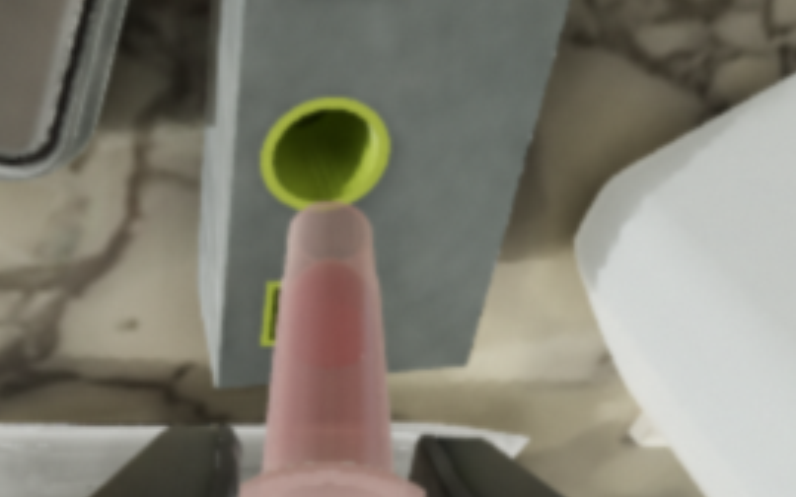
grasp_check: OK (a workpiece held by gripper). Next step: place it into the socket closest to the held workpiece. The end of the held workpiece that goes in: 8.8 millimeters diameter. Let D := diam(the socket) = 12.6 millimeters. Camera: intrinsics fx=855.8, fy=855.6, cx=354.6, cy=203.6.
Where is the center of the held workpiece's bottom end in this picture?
(330, 234)

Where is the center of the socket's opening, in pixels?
(326, 156)

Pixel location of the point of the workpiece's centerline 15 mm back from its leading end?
(329, 350)

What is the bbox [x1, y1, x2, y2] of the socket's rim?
[272, 108, 378, 202]

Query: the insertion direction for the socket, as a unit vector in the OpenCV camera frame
[-0.26, -0.55, 0.79]

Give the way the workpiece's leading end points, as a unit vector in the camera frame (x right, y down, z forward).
[-0.02, -0.58, 0.81]

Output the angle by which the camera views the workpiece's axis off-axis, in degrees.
38

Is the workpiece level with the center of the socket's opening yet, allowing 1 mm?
No

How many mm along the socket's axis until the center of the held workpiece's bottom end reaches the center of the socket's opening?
20 mm

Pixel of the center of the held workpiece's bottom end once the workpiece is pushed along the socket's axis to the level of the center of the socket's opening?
(289, 131)

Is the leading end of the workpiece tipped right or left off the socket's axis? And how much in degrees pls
13° right

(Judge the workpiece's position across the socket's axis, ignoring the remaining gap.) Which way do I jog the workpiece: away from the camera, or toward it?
away

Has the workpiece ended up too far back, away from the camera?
No
